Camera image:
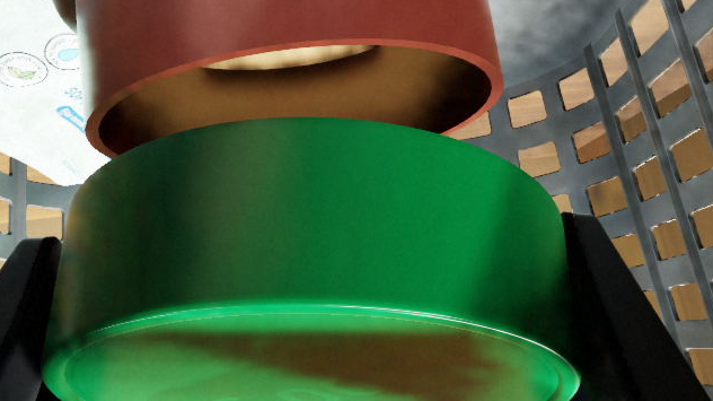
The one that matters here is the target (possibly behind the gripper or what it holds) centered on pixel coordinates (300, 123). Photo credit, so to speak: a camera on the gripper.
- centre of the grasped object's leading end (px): (318, 253)
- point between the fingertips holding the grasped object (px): (317, 256)
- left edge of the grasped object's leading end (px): (81, 254)
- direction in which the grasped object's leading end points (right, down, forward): [0.00, -0.87, 0.49]
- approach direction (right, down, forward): [-0.14, -0.97, 0.19]
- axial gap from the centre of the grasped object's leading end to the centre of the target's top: 19.1 mm
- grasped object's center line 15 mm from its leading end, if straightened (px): (332, 361)
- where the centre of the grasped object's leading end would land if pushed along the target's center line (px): (301, 124)
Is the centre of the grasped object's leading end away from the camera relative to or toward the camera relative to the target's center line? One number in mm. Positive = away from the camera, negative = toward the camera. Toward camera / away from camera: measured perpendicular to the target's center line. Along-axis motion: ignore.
0.6
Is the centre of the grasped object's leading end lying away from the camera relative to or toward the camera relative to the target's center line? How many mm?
0.6 mm away
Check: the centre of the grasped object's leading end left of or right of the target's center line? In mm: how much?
0.2 mm right
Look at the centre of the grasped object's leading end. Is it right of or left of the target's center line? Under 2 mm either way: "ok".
ok
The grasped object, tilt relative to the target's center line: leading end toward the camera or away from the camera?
away
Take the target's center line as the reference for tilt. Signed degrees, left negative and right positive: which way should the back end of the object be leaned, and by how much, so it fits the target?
+8.3°
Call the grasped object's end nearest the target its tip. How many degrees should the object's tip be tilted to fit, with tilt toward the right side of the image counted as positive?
-8.3°
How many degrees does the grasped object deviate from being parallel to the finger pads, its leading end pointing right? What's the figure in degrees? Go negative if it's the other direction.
0.7
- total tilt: 19.7°
